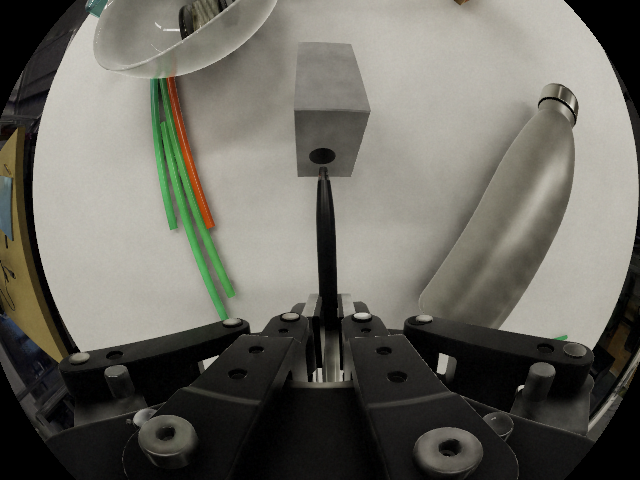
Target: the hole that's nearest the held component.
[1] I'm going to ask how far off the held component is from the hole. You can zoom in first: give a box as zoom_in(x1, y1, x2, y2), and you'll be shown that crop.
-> zoom_in(250, 130, 380, 260)
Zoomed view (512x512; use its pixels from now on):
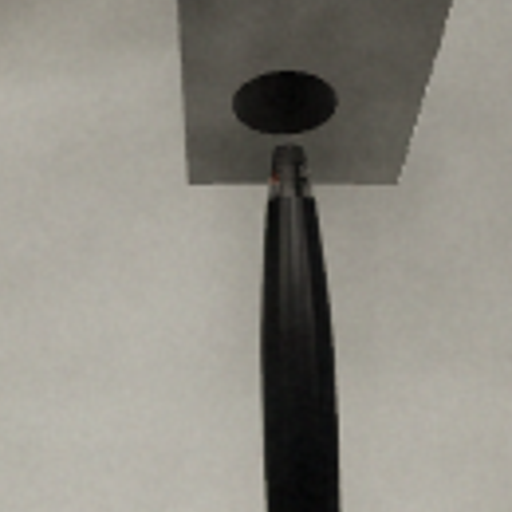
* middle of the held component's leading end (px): [288, 145]
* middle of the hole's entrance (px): [285, 104]
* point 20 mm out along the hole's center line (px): [292, 252]
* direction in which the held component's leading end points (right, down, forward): [-0.04, -1.00, -0.06]
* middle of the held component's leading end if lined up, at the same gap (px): [286, 125]
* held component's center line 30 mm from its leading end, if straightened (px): [300, 381]
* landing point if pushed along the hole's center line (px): [287, 124]
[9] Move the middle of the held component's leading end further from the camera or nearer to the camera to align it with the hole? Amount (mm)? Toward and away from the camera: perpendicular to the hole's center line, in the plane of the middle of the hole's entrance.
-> nearer, 4.0 mm
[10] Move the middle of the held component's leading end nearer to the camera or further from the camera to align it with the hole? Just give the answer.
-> nearer
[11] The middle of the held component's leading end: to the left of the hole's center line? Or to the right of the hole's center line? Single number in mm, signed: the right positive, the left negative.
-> 0.2
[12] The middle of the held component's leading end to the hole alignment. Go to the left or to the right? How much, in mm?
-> left, 0.2 mm
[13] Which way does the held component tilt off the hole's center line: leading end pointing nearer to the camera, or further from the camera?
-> nearer
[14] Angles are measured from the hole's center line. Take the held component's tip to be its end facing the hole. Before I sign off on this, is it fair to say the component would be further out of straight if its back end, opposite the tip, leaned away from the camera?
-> Yes
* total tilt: 21 degrees
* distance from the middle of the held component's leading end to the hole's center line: 4.0 mm
